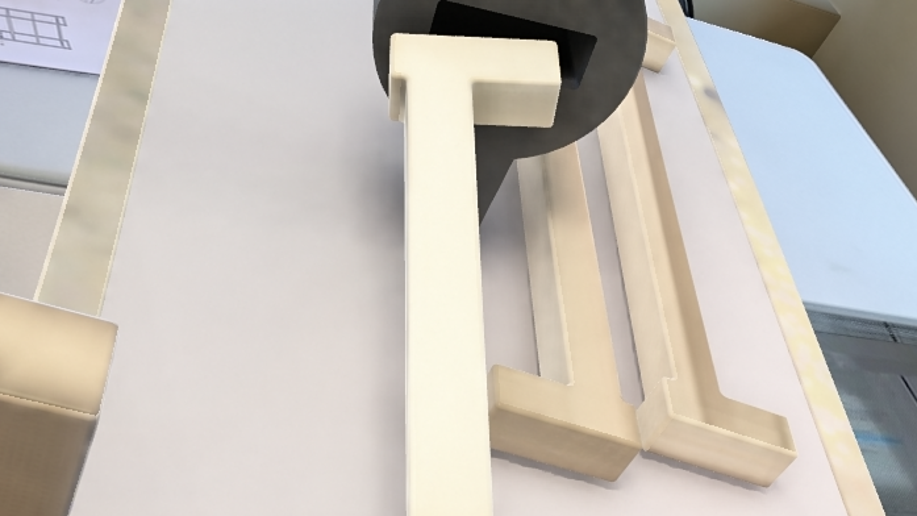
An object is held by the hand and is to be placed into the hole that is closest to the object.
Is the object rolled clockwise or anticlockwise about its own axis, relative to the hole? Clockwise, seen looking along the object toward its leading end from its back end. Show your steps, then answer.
Across its leading end, its midline runs from (389, 55) to (553, 63)
Matched to the hole, that would run from (391, 43) to (549, 75)
So it's rolled about 11° anticlockwise
Answer: anticlockwise

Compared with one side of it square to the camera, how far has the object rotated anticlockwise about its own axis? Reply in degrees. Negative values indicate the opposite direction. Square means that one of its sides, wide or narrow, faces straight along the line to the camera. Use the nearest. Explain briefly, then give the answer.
Across its leading end, its midline runs from (389, 55) to (553, 63)
Square to the camera, that would run from (390, 63) to (553, 55)
So it's rolled about 7° clockwise
Answer: -7

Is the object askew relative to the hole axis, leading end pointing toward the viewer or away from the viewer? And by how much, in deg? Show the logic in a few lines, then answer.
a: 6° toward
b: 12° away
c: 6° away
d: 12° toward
If it were straight, the object would be seen about 30° from end-on
It's seen about 42° from end-on
Its back end leans 42 - 30 = 12° away from the viewer, so its leading end points toward the viewer
Answer: d

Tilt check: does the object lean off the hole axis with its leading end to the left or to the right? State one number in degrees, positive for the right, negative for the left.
2

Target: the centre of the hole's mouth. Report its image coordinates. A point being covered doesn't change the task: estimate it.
(510, 46)

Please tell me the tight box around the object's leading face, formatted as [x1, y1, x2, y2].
[388, 31, 557, 86]

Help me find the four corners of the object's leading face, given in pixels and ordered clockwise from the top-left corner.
(390, 31), (557, 38), (548, 86), (388, 79)

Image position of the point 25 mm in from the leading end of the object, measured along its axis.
(475, 129)

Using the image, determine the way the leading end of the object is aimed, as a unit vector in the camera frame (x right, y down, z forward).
[-0.03, -0.84, 0.54]

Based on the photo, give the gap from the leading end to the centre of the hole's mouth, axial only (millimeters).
4.9 mm

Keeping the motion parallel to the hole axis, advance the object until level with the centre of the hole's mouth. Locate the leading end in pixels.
(471, 49)

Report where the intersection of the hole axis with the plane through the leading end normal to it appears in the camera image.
(511, 56)
